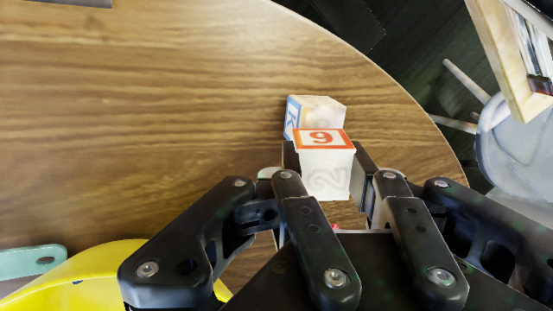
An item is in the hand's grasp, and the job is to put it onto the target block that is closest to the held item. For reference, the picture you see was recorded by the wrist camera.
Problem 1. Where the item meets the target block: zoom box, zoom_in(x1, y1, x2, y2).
zoom_in(230, 80, 360, 210)
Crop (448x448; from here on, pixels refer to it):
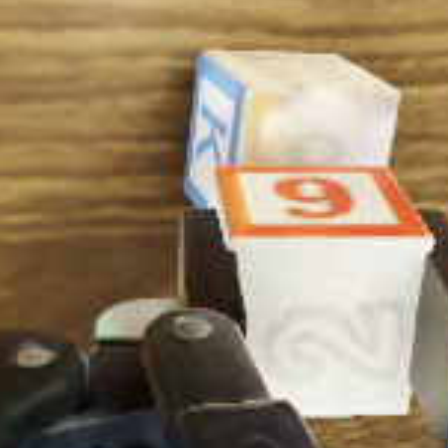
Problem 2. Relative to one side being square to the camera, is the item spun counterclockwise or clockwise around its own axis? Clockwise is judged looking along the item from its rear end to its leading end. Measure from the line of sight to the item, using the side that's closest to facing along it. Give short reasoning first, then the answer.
Across its leading end, its midline runs from [205, 246] to [377, 248]
Square to the camera, that would run from [209, 275] to [374, 218]
So it's rolled about 22° clockwise
=> clockwise
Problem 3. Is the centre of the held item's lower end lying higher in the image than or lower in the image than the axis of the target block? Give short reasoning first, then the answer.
Leading end at [291, 247], target block at [313, 169]
Gap along the axis ≈ 6.5 mm
Pushed straight on, it lands at [279, 232]
Its miss has a component of 60.2 px down in the image
Scale that way ≈ 5.36 px/mm
Offset = 60.2 / 5.36 = 11.2 mm
=> lower
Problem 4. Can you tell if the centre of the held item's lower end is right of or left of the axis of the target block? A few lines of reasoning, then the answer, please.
Leading end at [291, 247], target block at [313, 169]
Gap along the axis ≈ 6.5 mm
Pushed straight on, it lands at [279, 232]
Its miss has a component of 30.7 px left
Scale that way ≈ 5.43 px/mm
Offset = 30.7 / 5.43 = 5.7 mm
=> left
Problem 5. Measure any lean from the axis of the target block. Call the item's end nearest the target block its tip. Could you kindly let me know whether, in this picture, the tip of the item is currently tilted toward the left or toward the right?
The tip is tilted toward the right.
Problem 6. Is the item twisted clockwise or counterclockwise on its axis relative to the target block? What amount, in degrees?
4 deg counterclockwise
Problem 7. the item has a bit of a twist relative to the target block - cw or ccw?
ccw
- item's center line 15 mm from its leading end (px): [305, 287]
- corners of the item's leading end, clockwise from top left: [209, 161], [387, 164], [367, 326], [201, 325]
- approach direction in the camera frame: [-0.23, -0.41, 0.88]
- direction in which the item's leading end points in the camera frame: [-0.03, -0.43, 0.90]
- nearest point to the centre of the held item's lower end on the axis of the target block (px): [326, 182]
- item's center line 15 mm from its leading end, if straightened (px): [323, 285]
